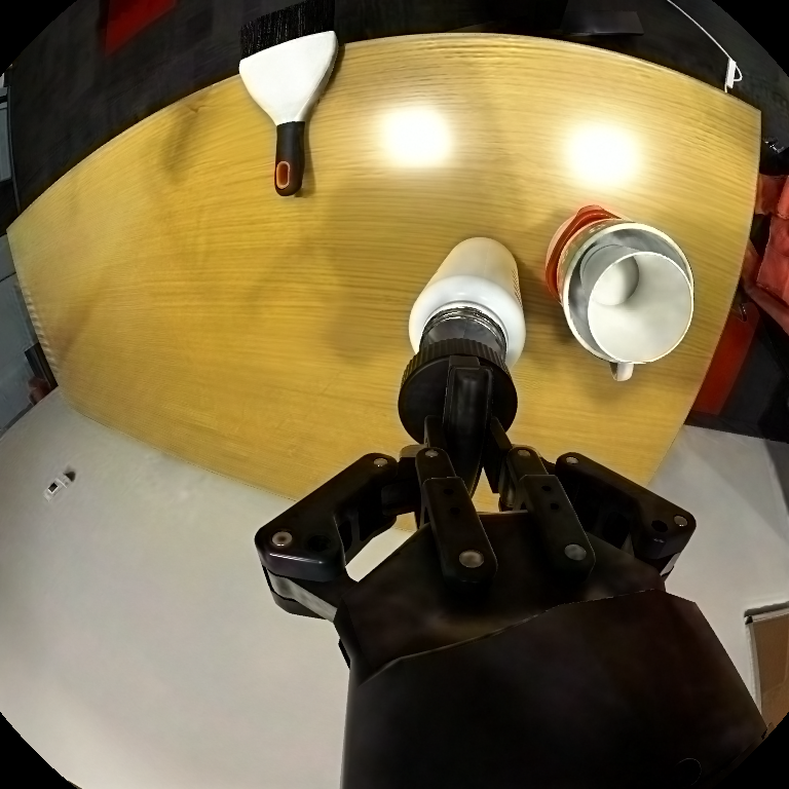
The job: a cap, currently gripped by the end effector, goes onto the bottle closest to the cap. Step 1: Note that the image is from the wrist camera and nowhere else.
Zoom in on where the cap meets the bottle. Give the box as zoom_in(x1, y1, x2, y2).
zoom_in(330, 260, 550, 480)
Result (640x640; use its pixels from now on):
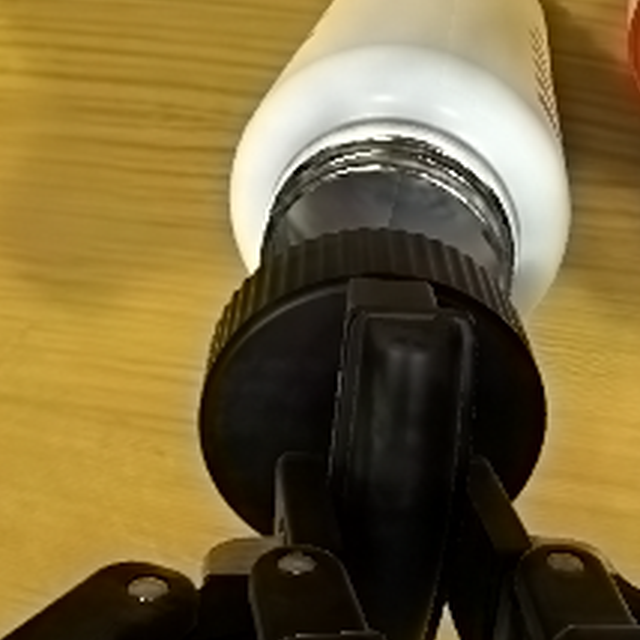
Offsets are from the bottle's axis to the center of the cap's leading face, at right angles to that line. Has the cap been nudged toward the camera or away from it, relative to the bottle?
Away from it
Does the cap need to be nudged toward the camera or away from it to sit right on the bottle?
Toward it
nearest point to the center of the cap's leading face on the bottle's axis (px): x=363, y=346
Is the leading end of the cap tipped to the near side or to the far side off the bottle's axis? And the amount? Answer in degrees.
far side, 4°
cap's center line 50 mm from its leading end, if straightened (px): x=326, y=532
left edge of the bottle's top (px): x=258, y=250
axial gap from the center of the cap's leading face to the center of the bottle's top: 29 mm
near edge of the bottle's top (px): x=410, y=166
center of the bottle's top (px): x=381, y=282
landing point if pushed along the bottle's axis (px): x=385, y=308
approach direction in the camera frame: [0.28, -0.55, 0.78]
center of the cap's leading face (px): x=368, y=374
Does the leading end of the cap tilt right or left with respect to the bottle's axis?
left
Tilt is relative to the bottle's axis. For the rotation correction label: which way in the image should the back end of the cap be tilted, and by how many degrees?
Left, 10°
